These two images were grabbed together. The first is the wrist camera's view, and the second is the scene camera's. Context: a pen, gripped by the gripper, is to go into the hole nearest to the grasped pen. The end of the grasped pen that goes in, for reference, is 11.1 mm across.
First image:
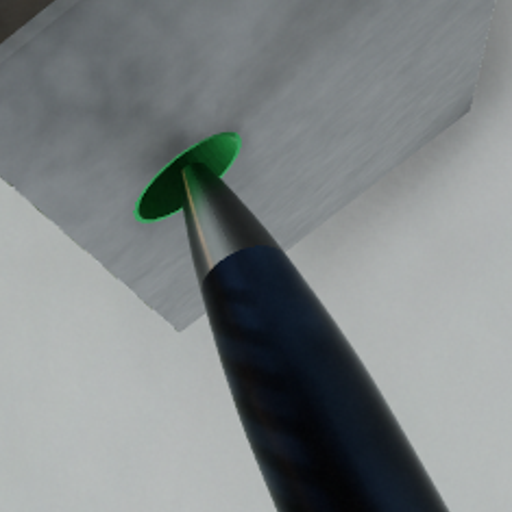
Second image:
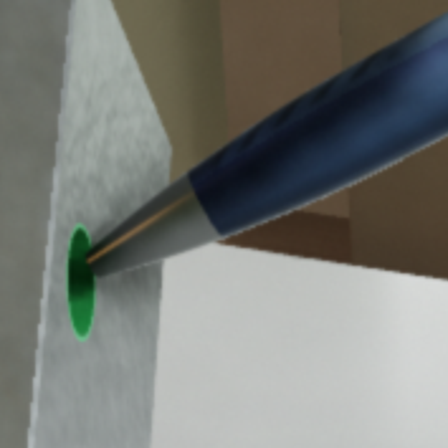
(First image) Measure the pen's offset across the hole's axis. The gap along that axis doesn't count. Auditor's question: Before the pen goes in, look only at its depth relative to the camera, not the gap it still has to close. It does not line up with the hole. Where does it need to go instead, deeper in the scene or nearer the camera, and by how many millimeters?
Deeper in the scene, 2.2 mm
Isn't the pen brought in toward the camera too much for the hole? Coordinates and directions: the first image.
Yes
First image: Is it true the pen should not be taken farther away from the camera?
No
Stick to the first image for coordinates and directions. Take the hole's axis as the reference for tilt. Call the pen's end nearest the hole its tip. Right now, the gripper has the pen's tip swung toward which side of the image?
Right
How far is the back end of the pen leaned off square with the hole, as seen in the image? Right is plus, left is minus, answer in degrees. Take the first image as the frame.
-9°
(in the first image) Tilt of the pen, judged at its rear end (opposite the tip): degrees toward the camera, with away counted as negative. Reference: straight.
25°
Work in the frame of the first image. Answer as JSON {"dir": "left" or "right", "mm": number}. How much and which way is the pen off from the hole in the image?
{"dir": "right", "mm": 0.7}
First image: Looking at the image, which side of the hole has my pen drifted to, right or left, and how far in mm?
Right, 0.7 mm
